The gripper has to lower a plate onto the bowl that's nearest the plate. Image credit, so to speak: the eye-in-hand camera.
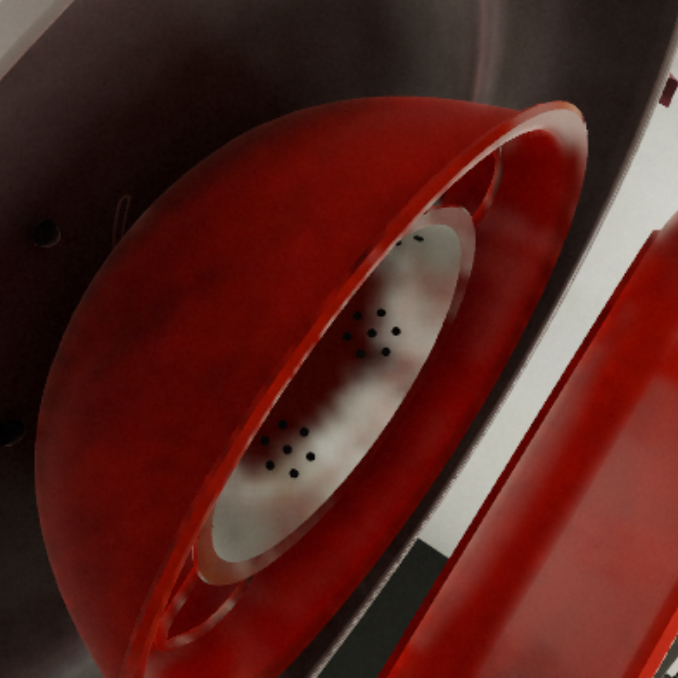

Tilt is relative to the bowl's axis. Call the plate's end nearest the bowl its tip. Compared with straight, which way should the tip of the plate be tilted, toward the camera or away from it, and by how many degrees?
Away from the camera, 4°

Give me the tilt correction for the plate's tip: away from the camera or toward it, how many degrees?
Away from the camera, 4°

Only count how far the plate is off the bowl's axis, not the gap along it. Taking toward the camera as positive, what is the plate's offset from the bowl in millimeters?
-29.1 mm

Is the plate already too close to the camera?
No

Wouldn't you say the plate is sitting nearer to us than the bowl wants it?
No
